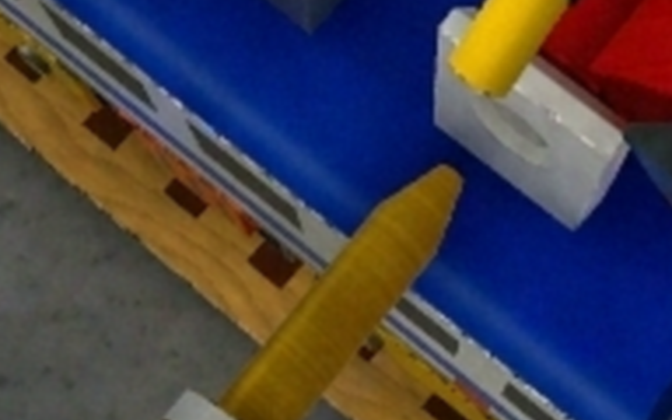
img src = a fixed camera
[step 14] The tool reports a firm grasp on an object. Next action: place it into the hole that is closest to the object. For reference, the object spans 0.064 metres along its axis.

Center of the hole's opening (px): (514, 130)
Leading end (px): (451, 174)
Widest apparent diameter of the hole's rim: 92 px
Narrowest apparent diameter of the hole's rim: 26 px
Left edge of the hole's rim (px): (478, 99)
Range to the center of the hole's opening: 14.3 cm
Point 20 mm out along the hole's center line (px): (395, 269)
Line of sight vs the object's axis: 70°
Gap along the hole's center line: 8.3 mm
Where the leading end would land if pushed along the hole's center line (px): (500, 117)
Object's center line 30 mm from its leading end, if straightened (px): (269, 388)

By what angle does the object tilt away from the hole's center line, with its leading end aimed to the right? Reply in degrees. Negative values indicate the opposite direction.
-1

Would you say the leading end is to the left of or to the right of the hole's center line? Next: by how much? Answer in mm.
Left, 2.0 mm

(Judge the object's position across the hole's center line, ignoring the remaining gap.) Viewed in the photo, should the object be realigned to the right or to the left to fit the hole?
Right

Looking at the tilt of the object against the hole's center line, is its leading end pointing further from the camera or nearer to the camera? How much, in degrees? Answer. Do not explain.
Further, 7°
